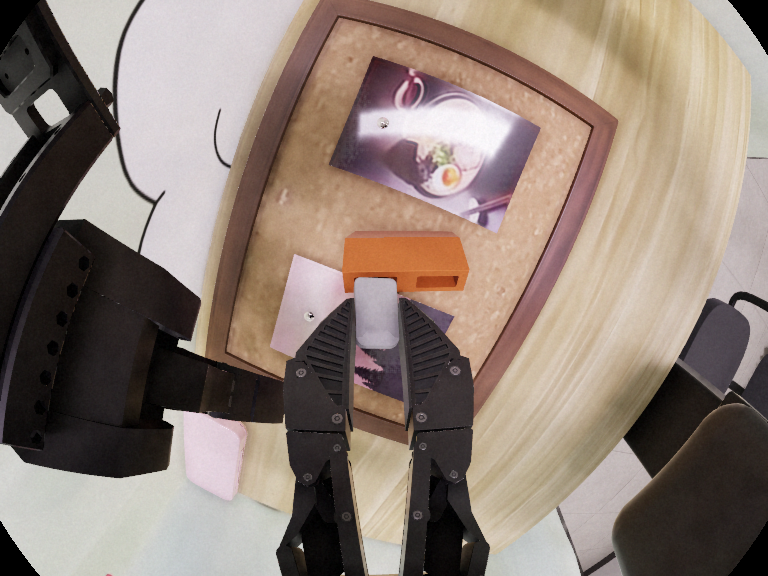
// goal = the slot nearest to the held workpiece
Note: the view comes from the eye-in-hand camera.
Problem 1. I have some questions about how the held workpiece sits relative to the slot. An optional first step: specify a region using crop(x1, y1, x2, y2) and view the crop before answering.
crop(310, 220, 450, 360)
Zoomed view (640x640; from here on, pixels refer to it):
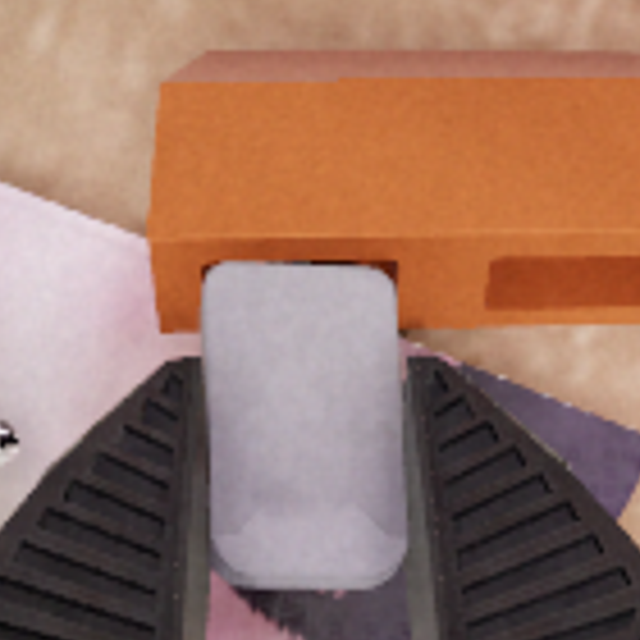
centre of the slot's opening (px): [300, 287]
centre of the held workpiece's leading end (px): [295, 280]
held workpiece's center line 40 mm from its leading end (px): [309, 557]
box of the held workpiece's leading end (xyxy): [205, 257, 388, 302]
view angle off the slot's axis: 48°
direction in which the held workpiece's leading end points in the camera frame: [-0.05, -0.84, 0.54]
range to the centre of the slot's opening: 19.7 cm
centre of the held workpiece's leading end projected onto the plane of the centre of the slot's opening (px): [295, 258]
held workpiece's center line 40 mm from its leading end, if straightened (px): [300, 536]
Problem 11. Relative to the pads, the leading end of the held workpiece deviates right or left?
left
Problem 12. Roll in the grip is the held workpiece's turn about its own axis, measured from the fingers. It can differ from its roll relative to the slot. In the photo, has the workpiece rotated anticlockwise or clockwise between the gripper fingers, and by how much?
It has rotated 8° clockwise between the fingers.
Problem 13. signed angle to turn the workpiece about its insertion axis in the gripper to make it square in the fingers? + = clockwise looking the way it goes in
-8°
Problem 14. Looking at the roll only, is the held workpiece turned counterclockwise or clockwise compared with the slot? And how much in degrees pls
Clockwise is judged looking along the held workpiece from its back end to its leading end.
clockwise, 8°
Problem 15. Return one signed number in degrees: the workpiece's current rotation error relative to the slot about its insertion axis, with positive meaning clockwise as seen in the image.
8
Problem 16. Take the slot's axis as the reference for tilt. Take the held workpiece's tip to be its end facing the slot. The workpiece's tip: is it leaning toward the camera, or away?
toward
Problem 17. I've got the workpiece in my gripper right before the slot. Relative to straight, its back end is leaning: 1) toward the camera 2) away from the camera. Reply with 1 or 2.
2
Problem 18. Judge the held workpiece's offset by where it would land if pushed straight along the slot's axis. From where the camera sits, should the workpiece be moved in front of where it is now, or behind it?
behind
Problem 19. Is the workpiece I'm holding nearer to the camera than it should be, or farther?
It's nearer than it should be.
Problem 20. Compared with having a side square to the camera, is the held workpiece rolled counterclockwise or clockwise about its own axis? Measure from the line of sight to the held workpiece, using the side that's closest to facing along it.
clockwise
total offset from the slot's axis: 0.0061 m
